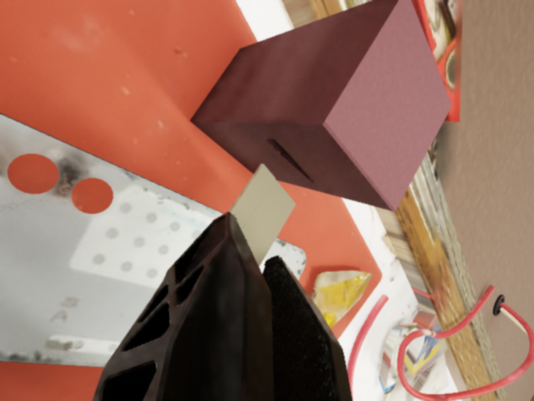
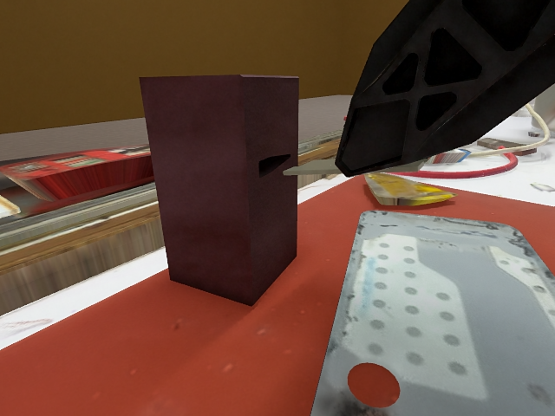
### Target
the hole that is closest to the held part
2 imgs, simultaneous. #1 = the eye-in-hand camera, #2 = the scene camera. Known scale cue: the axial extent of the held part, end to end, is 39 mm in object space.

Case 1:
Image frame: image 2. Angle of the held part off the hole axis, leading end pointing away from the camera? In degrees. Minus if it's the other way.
10
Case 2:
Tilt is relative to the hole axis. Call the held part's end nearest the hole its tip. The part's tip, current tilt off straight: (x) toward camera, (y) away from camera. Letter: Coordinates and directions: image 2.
y
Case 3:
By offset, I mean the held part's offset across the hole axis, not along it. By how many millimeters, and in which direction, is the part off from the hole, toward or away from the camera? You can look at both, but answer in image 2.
1.6 mm away from the camera
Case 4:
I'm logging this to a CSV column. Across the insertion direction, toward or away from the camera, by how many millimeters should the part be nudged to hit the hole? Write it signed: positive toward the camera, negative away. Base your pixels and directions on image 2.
1.6
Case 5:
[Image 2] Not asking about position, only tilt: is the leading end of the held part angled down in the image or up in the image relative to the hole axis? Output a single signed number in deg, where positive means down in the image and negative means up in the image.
7
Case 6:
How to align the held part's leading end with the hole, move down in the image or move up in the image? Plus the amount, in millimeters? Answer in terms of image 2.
Up, 0.7 mm
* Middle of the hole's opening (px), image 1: [292, 161]
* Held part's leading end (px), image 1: [280, 184]
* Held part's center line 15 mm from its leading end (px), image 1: [255, 224]
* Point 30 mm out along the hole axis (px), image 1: [240, 246]
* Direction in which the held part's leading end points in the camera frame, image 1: [0.50, -0.79, 0.36]
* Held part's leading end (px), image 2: [299, 166]
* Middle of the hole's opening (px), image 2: [276, 162]
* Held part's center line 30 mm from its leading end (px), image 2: [391, 162]
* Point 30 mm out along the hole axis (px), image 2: [366, 171]
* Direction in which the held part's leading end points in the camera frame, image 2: [-0.81, -0.04, 0.59]
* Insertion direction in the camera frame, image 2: [-0.89, -0.15, 0.42]
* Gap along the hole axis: 7.8 mm
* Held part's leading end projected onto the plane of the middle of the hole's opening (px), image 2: [278, 164]
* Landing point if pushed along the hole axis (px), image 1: [292, 164]
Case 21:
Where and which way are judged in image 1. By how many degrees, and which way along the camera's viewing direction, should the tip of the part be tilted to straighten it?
13° toward the camera
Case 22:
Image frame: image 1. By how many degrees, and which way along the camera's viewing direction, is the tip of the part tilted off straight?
13° away from the camera
